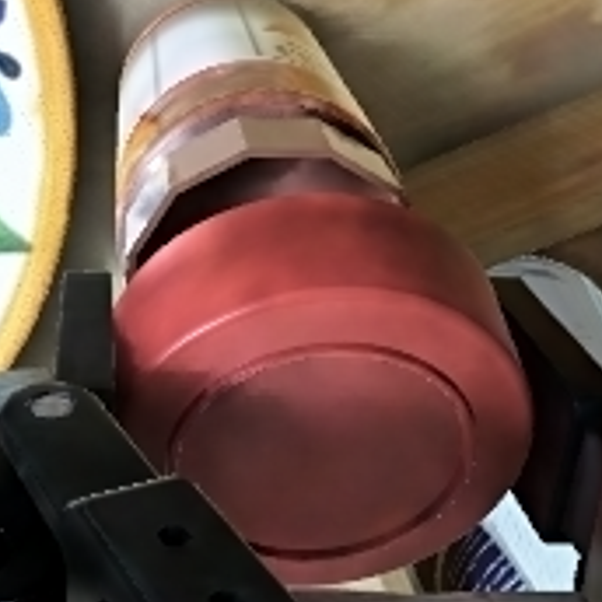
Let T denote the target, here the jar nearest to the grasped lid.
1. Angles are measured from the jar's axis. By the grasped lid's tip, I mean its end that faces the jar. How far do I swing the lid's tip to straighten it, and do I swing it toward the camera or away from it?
12°, away from the camera
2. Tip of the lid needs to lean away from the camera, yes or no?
Yes
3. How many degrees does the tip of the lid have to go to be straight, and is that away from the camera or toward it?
12°, away from the camera
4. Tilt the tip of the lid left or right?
Left
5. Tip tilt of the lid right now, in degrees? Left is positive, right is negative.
-4°
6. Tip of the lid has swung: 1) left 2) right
2
